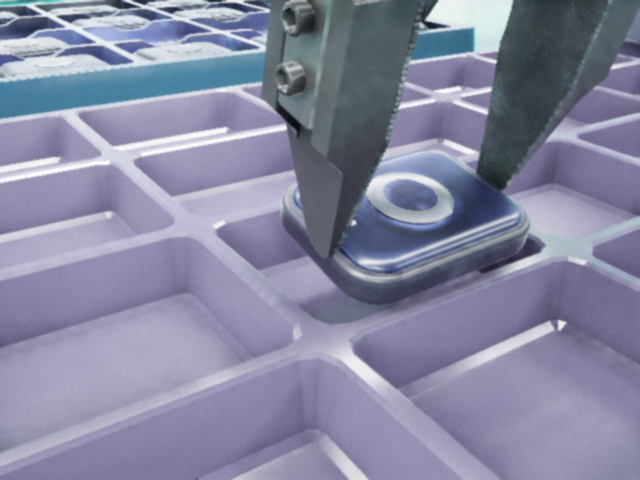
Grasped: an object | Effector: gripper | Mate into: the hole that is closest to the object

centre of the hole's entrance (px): [375, 235]
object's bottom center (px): [402, 232]
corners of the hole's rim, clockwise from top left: [205, 225], [406, 174], [554, 246], [327, 329]
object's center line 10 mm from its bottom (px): [409, 197]
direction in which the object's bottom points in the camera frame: [-0.10, 0.78, 0.62]
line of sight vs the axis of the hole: 64 degrees
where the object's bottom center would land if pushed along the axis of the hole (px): [400, 257]
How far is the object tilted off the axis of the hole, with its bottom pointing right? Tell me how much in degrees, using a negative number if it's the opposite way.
-6
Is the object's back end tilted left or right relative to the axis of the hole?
right
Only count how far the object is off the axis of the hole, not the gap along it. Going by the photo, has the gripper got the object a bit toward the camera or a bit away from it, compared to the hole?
A bit toward the camera, 10.9 mm.
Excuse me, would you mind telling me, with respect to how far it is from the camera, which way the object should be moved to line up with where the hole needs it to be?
Farther from the camera
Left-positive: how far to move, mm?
6.3 mm
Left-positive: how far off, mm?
-6.3 mm
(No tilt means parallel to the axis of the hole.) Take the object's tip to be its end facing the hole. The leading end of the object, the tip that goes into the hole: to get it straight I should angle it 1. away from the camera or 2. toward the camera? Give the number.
2
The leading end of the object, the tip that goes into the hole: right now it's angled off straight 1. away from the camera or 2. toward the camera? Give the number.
1
